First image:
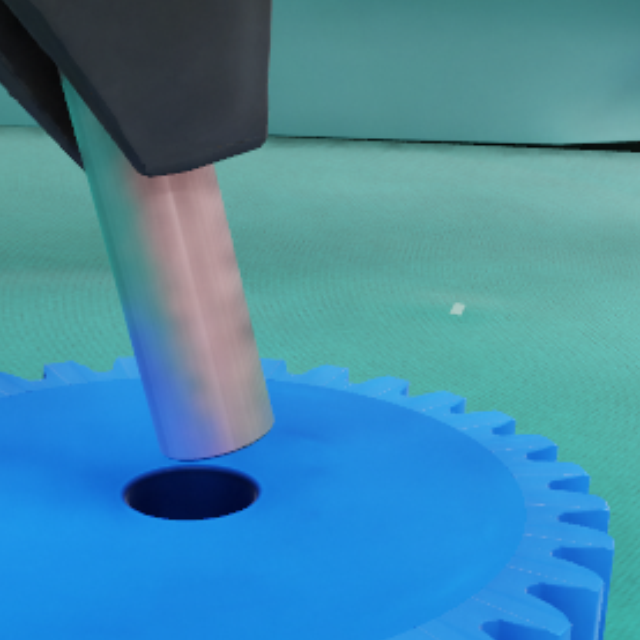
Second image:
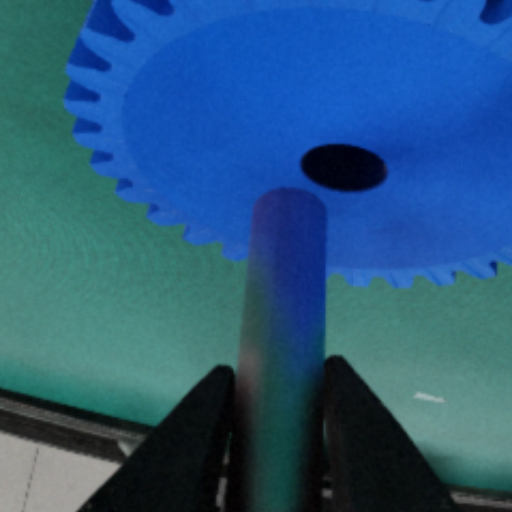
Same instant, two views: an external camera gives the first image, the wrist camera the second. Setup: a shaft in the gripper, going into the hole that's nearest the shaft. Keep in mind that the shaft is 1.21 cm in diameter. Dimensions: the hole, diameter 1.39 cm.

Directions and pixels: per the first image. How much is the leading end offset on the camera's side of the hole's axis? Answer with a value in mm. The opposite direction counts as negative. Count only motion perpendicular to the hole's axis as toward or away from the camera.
+7

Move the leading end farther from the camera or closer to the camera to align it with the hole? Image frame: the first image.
farther

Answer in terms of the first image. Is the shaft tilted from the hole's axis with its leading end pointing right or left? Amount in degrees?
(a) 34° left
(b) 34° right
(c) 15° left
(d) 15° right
d

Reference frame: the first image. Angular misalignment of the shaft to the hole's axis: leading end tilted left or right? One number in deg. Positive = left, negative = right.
-15
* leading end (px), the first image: (218,436)
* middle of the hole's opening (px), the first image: (192,490)
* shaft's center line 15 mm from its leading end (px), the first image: (185,307)
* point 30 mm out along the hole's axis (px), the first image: (203,237)
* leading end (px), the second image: (289,212)
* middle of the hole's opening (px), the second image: (343,169)
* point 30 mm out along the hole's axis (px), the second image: (321,337)
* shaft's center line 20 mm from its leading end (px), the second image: (283,313)
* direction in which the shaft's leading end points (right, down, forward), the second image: [0.03, -0.70, 0.72]
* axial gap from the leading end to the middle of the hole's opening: 10 mm
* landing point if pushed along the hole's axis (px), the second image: (298,162)
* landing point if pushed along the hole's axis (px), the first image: (214,519)
